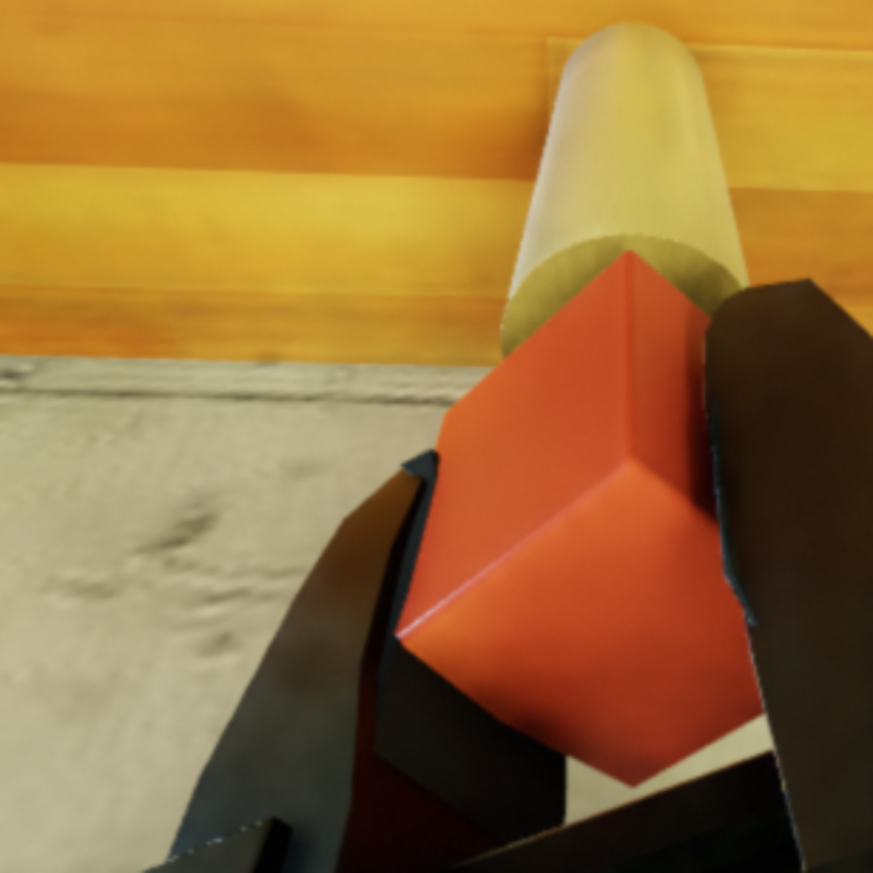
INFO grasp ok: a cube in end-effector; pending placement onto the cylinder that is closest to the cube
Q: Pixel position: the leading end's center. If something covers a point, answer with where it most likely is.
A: (632, 410)
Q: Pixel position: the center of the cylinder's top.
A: (630, 348)
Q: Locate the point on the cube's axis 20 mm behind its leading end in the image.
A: (631, 551)
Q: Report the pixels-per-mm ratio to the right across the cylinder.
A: 8.9
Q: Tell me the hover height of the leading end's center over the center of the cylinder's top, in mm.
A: 5 mm
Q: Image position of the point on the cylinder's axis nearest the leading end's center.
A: (630, 373)
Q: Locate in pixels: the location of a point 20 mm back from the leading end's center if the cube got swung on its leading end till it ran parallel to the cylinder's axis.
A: (631, 552)
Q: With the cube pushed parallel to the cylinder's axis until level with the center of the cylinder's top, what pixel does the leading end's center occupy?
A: (632, 384)
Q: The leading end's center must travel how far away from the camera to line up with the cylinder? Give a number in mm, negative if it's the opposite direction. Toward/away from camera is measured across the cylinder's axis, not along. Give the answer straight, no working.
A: -5
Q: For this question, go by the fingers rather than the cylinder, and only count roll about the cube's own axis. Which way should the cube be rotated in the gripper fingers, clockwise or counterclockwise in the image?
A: Clockwise
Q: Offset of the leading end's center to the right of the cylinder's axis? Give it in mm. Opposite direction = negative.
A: 0
